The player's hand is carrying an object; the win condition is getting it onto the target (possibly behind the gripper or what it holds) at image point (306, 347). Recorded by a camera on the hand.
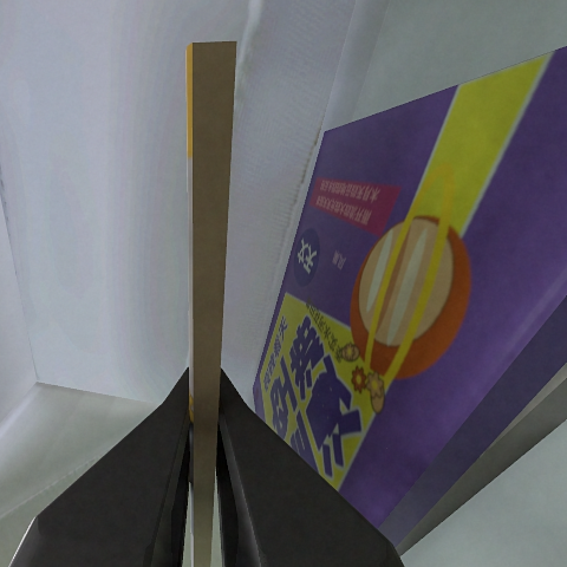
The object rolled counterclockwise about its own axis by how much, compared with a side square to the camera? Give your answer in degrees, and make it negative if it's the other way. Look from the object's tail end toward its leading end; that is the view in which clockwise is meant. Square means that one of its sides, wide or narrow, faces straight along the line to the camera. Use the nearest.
-35

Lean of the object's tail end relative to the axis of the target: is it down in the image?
Yes

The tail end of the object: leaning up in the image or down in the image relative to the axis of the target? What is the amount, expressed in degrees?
Down, 7 degrees

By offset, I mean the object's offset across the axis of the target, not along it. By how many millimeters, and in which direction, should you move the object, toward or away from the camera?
12 mm toward the camera

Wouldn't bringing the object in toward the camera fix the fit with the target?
Yes

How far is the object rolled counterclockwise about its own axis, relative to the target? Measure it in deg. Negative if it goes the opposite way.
1
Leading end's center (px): [210, 338]
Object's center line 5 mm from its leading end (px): [202, 337]
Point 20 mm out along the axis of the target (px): [267, 340]
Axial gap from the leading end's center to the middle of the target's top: 49 mm
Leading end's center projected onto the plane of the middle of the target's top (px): [297, 352]
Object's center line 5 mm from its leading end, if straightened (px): [202, 336]
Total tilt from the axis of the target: 7 degrees
